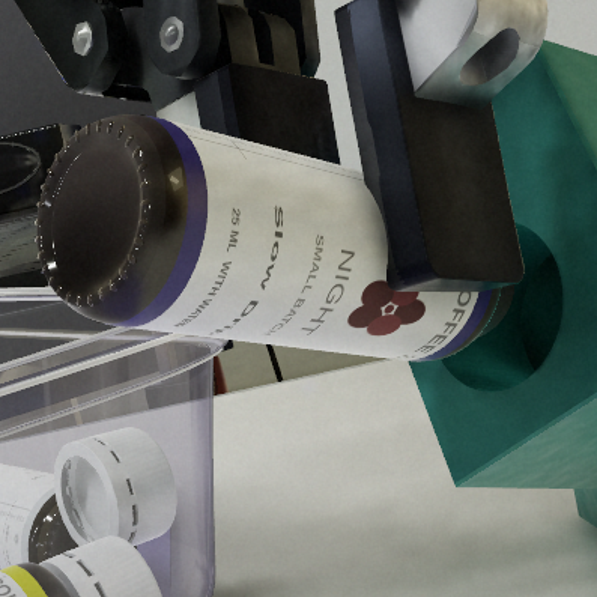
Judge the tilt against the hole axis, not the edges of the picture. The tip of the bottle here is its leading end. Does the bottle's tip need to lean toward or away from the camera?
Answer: It needs to lean toward the camera.
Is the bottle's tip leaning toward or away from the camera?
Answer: It's leaning away from the camera.
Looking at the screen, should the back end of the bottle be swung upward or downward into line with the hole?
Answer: downward
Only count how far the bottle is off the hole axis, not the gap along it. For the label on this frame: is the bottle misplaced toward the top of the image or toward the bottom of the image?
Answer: Top
